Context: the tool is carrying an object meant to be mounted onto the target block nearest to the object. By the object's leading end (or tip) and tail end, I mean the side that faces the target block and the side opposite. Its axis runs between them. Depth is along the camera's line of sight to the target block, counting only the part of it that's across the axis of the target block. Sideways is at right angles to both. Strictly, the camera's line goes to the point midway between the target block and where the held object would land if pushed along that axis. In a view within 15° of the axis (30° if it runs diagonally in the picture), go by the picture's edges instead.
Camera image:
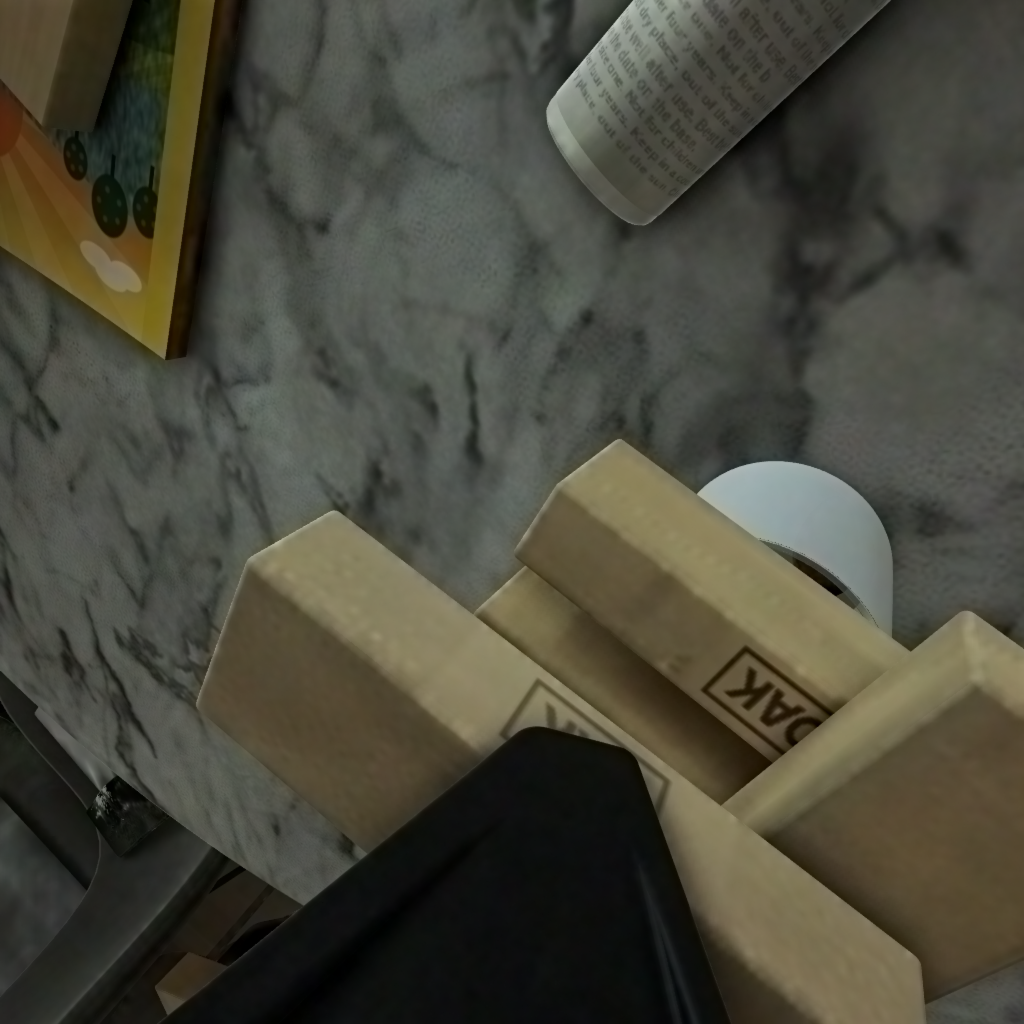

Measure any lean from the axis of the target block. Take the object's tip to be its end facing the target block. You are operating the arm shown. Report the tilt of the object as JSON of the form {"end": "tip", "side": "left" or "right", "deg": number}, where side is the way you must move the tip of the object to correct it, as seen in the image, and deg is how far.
{"end": "tip", "side": "right", "deg": 3}

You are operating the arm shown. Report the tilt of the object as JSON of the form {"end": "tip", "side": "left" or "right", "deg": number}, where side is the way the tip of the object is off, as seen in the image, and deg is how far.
{"end": "tip", "side": "left", "deg": 3}

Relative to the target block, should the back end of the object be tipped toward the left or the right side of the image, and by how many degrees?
Toward the left side, 3 degrees

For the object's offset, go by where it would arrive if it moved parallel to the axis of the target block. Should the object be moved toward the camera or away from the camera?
toward the camera

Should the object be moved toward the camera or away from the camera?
toward the camera

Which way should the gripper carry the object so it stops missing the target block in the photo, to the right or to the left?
It should carry it to the right.

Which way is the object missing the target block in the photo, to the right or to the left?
It's missing it to the left.
